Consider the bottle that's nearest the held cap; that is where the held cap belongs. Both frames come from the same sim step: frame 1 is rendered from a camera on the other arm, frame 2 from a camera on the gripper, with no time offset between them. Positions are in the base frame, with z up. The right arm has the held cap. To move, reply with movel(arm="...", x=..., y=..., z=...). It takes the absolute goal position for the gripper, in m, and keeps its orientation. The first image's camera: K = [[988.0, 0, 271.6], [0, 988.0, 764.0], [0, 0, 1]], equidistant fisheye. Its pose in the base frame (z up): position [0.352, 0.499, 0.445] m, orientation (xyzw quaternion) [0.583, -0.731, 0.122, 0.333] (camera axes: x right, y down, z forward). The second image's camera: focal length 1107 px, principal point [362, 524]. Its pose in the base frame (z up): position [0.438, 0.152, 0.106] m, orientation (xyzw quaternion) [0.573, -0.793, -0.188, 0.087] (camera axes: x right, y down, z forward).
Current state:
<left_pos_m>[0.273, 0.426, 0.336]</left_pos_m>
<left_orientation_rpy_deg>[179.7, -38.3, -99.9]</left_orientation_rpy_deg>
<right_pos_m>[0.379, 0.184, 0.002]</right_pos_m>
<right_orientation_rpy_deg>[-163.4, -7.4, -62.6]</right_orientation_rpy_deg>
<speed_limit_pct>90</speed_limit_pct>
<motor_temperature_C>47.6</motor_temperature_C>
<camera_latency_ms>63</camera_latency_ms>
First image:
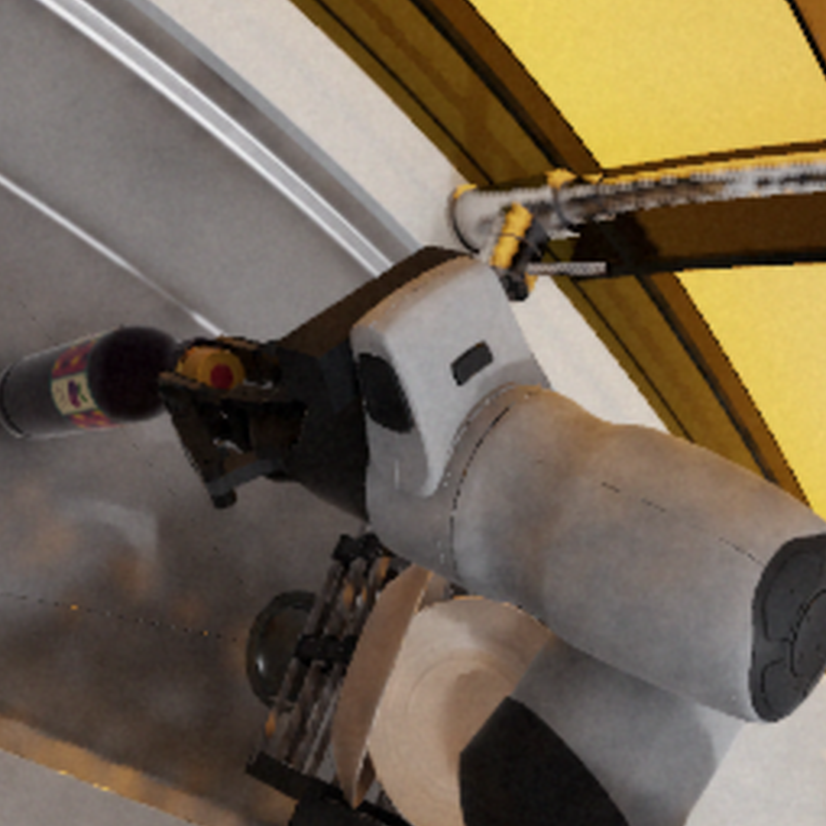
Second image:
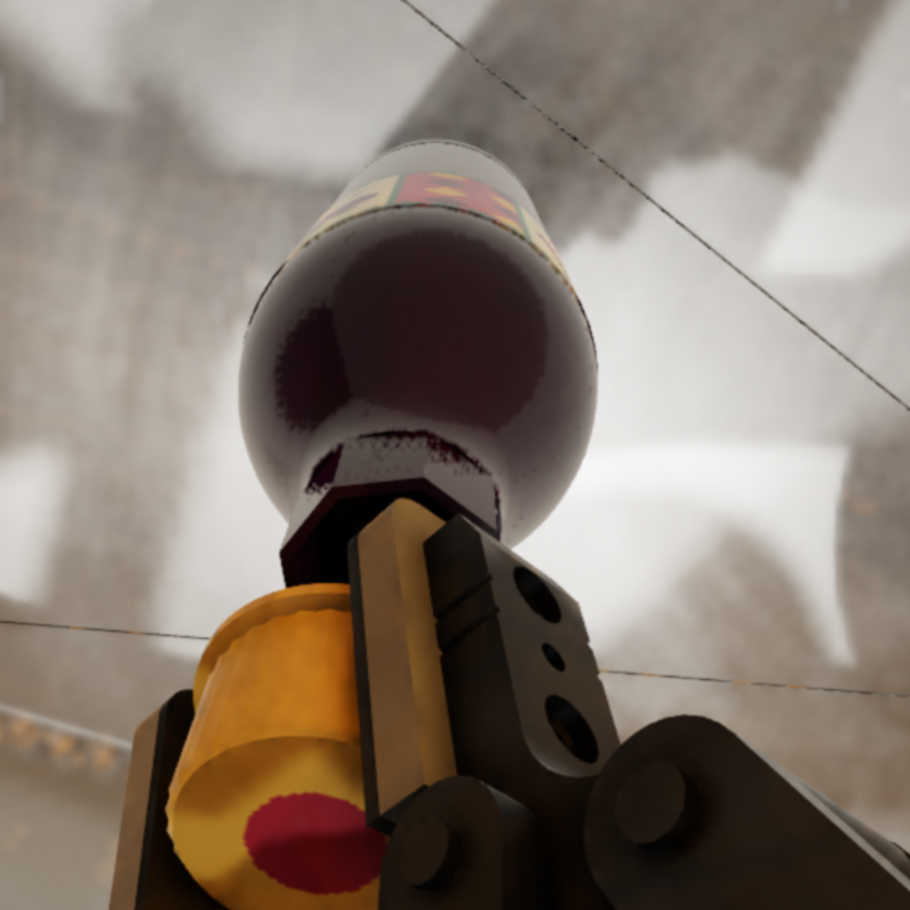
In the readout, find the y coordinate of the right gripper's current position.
0.184
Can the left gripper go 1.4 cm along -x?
movel(arm="left", x=0.259, y=0.426, z=0.336)
